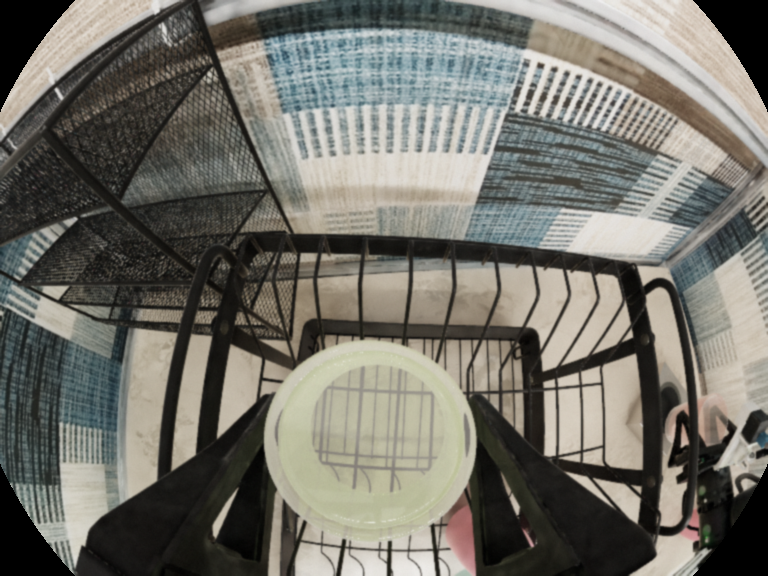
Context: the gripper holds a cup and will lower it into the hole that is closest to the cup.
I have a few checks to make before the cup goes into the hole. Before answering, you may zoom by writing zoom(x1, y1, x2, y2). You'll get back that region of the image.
zoom(610, 360, 760, 510)
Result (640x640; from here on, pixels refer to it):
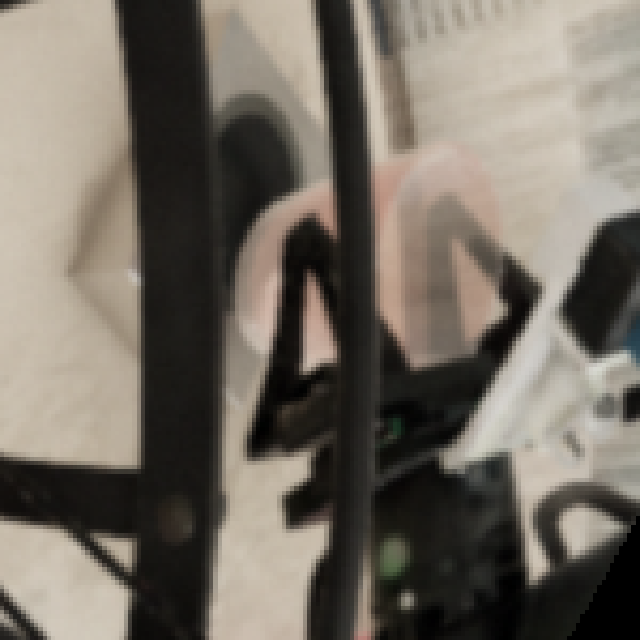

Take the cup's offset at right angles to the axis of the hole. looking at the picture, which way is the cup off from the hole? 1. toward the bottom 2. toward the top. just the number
1

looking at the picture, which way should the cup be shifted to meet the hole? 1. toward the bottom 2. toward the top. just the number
2

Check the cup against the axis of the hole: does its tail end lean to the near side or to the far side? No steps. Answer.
Near side

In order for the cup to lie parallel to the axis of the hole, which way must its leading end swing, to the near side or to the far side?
Near side

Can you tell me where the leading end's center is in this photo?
[283, 276]

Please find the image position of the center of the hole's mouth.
[251, 203]

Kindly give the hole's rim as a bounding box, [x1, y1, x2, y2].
[201, 113, 295, 294]

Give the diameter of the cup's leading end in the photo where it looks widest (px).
158 px

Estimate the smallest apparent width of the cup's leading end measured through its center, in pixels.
95 px

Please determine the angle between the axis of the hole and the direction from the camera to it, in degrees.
54°

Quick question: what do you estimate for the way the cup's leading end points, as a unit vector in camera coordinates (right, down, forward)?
[0.21, 0.39, 0.90]

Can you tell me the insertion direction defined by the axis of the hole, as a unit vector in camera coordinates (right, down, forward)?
[0.00, 0.42, 0.91]

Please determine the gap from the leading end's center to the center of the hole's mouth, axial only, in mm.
16 mm

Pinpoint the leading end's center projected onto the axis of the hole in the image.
[280, 197]

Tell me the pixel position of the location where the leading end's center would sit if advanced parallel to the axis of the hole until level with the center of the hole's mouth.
[254, 279]
